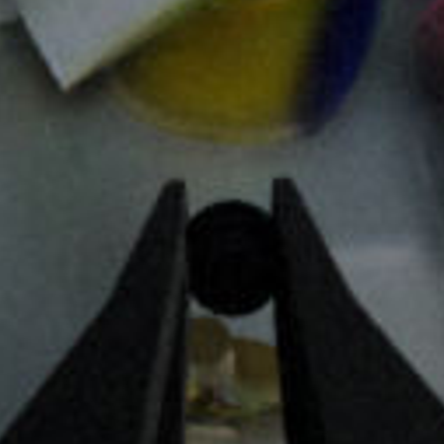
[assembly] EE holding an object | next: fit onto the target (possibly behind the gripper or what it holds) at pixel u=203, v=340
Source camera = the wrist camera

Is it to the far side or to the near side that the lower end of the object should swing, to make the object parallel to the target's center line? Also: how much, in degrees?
Far side, 12°
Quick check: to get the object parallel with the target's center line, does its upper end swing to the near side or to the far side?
Near side
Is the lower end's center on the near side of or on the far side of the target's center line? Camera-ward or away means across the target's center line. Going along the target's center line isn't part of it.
Near side
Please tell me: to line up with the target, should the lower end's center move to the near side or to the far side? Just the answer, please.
Far side
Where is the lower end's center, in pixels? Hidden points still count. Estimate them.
(233, 283)
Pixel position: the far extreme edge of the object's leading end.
(228, 251)
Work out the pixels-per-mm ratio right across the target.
4.8
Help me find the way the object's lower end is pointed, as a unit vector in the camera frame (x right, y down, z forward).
[0.01, 0.75, 0.66]
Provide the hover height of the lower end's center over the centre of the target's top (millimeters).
30.3 mm
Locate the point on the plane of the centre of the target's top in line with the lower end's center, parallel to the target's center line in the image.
(237, 347)
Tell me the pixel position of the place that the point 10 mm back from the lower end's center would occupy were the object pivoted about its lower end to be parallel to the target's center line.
(231, 256)
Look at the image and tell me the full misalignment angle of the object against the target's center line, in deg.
12°
